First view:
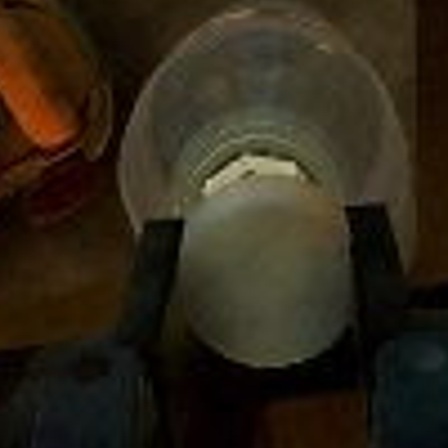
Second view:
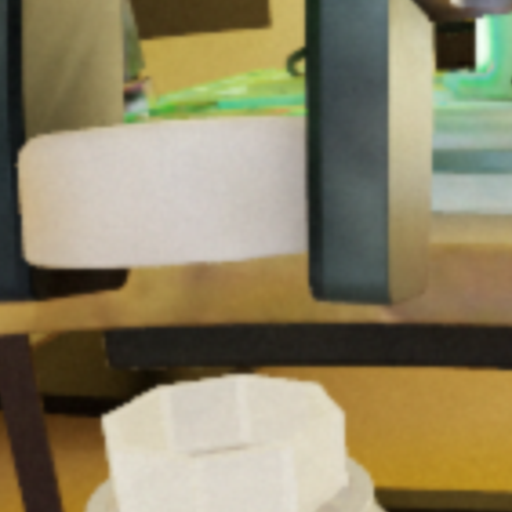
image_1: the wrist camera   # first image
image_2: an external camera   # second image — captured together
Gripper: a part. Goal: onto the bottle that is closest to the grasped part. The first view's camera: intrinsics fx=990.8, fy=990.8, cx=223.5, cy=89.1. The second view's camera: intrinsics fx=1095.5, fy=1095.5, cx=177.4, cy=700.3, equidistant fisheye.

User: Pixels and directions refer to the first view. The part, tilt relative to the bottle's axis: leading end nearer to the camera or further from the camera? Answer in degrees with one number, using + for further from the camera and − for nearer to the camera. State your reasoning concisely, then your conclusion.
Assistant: If it were straight, the part would be seen about 18° from end-on
It's seen about 23° from end-on
Its tail end leans 23 - 18 = 5° further from the camera, so its leading end points nearer to the camera
So: -5
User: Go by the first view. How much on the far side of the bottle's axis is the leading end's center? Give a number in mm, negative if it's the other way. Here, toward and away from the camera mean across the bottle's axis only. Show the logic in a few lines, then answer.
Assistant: The first view: leading end at (268, 257), bottle at (259, 226)
The second view: leading end at (185, 244), bottle at (219, 414)
Let g be the gap along the axis, d the offset away from the first view's camera, and s the offset to the right in the first view
s ≈ 1.7 mm
In the first view it looks 4.7 mm out along the axis: 0.28 g + 0.96 d - 0.02 s = 4.7
In the second view it looks 15.5 mm out along the axis: 0.94 g + 0.3 d + 0.17 s = 15.5
Solving: g = 16.1 mm, d = 0.2 mm
So: 0.2
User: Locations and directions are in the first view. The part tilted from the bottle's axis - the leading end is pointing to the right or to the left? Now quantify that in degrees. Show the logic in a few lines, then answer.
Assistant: Leading end at (268, 257)
10 mm back along its center line: (268, 284)
If it were straight, that would be at (268, 278)
The difference has a component of 0.0 px to the right
At about 6.78 px/mm, that's 0.0 / 6.78 = 0.0 mm
Its tail end leans asin(0.0 / 10) = 0° that way
So: 0°
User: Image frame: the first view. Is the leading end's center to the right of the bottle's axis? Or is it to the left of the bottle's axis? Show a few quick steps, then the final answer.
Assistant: Leading end at (268, 257), bottle at (259, 226)
Gap along the axis ≈ 16.2 mm
Pushed straight on, it lands at (269, 228)
Its miss has a component of 10.0 px to the right
Scale that way ≈ 5.76 px/mm
Offset = 10.0 / 5.76 = 1.7 mm
So: right
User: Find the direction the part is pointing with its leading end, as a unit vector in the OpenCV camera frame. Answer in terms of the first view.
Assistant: [0.05, -0.23, 0.97]
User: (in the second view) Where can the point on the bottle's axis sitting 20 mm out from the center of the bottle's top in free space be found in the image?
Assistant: (195, 203)
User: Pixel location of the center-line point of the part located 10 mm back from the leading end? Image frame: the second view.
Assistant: (176, 134)
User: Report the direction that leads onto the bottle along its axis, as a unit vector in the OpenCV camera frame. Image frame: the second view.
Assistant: [0.12, 0.81, 0.57]
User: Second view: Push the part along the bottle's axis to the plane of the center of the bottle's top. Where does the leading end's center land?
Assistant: (204, 411)
